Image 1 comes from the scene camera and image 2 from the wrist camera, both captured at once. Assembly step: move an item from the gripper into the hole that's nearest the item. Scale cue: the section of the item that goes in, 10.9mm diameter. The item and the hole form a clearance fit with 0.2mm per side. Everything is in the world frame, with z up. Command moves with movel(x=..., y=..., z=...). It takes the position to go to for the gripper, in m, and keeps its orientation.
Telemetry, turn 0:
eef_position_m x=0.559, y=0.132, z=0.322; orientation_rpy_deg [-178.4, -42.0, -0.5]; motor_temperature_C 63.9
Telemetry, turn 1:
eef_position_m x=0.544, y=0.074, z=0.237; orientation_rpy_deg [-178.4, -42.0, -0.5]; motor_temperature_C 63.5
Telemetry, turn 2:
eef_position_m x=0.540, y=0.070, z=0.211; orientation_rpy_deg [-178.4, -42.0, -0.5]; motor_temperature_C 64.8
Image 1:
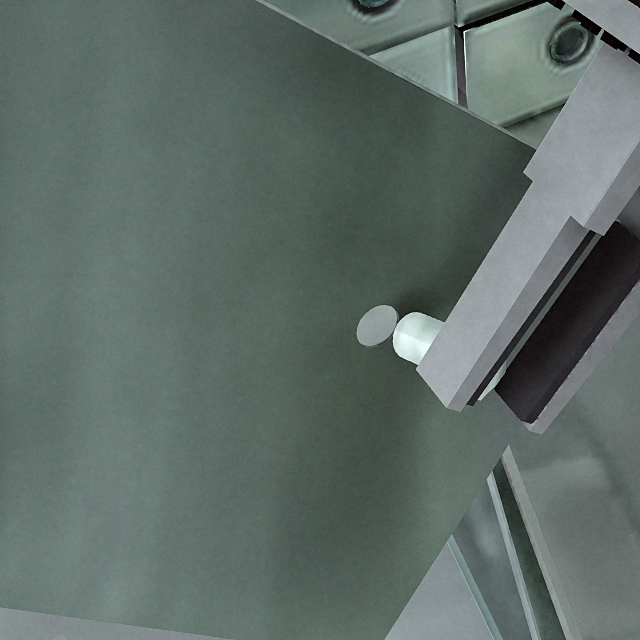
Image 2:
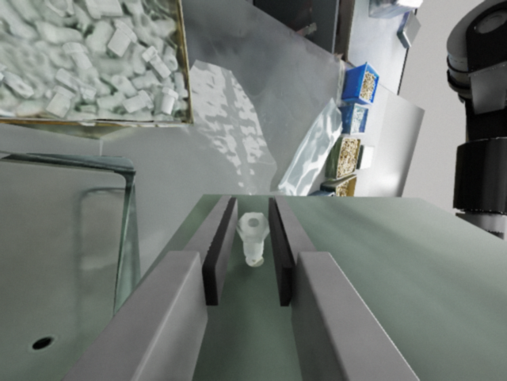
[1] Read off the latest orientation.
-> [-178.4, -42.0, -0.5]
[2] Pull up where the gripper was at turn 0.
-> x=0.559, y=0.132, z=0.322
